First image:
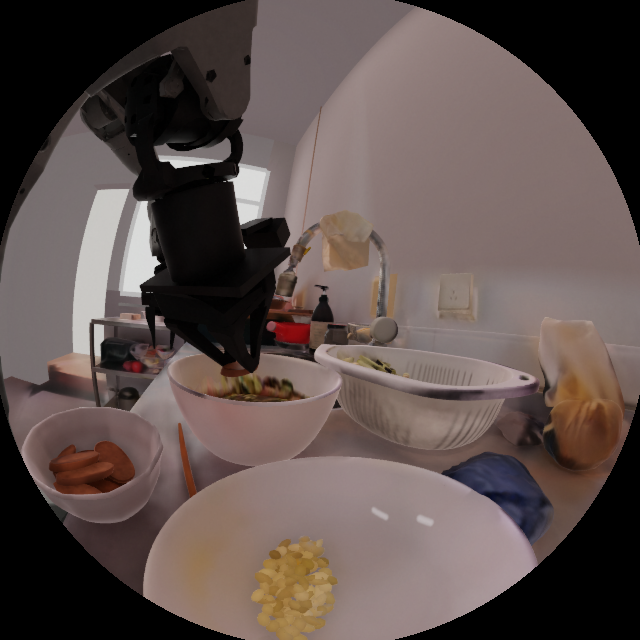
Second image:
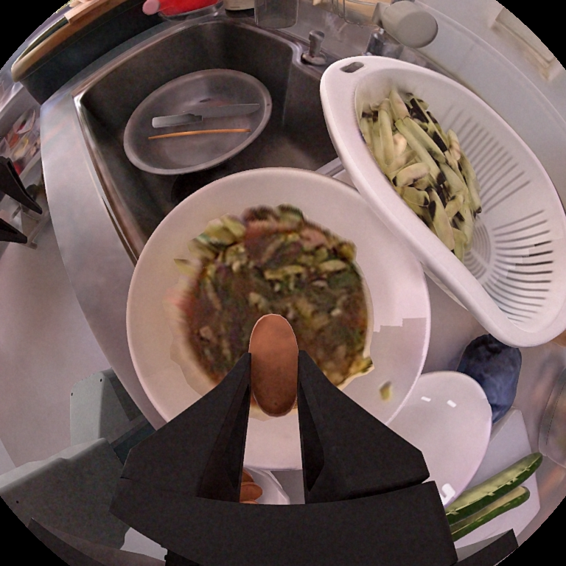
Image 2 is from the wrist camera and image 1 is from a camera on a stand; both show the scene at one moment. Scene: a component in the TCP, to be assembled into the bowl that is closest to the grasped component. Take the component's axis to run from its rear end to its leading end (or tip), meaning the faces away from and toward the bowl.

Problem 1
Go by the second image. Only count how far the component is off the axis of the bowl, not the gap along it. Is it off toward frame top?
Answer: No

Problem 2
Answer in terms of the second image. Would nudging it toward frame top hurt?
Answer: No

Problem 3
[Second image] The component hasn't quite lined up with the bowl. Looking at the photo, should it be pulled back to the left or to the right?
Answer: It should be pulled back to the right.

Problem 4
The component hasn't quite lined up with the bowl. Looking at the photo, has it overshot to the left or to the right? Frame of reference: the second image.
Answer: It has overshot to the left.
